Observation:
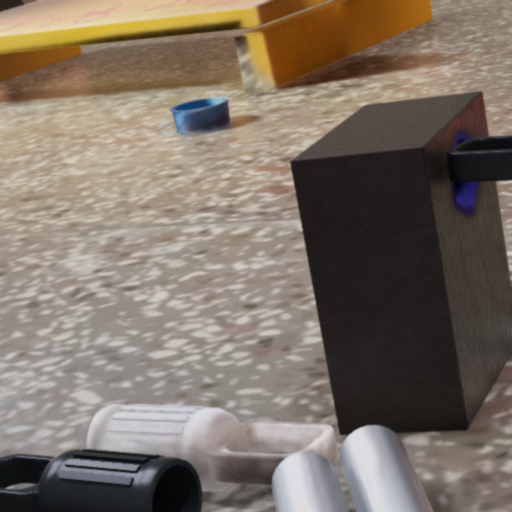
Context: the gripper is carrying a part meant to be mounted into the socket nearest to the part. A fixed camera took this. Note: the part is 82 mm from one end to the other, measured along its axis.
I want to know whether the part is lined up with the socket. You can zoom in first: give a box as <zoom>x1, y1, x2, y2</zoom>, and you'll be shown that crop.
<zoom>352, 70, 512, 230</zoom>
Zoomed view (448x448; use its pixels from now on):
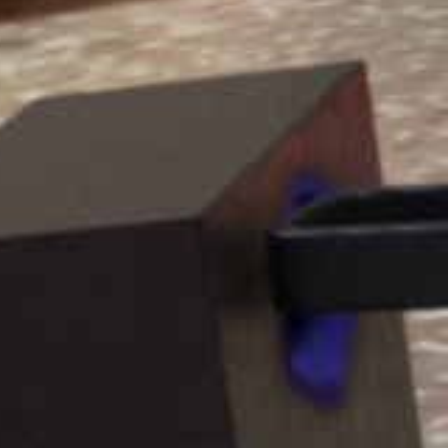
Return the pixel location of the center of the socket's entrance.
(315, 289)
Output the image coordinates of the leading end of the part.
(293, 251)
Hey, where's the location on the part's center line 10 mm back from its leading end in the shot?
(370, 247)
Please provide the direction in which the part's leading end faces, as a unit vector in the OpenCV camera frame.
[-0.85, 0.01, 0.53]
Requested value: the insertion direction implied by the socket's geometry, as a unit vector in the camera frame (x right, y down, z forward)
[-0.92, 0.08, 0.38]
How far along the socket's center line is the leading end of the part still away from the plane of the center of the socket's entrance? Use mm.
2.5 mm
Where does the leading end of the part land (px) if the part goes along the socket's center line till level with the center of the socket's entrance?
(274, 253)
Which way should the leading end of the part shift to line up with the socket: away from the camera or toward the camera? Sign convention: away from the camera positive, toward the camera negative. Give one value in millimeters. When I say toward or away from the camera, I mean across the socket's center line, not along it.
17.9
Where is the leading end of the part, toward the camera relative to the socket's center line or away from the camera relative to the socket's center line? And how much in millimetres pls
17.9 mm toward
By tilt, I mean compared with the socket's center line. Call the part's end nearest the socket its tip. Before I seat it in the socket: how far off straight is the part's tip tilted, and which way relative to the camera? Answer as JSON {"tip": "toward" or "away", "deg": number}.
{"tip": "away", "deg": 9.7}
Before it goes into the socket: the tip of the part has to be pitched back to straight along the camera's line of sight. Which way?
Toward the lens
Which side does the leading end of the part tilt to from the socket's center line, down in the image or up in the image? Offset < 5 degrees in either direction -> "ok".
ok
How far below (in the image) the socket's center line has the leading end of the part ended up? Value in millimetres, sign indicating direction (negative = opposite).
-4.9
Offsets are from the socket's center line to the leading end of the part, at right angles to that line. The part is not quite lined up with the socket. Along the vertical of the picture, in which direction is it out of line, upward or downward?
Upward
